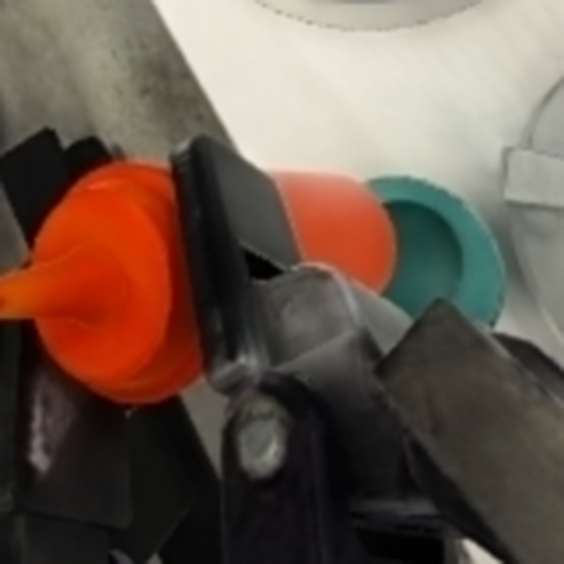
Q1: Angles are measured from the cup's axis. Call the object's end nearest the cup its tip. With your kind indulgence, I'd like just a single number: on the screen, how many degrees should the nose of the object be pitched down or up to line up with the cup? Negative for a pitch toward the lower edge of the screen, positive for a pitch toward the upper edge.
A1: -2°
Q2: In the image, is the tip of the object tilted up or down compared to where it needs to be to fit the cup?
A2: up
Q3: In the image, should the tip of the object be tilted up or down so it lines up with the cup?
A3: down
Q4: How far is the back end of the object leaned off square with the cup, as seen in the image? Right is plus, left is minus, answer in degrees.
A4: -15°
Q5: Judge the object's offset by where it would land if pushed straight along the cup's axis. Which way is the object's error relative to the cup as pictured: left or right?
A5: Left
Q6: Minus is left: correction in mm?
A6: 17.0 mm
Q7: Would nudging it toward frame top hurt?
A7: Yes
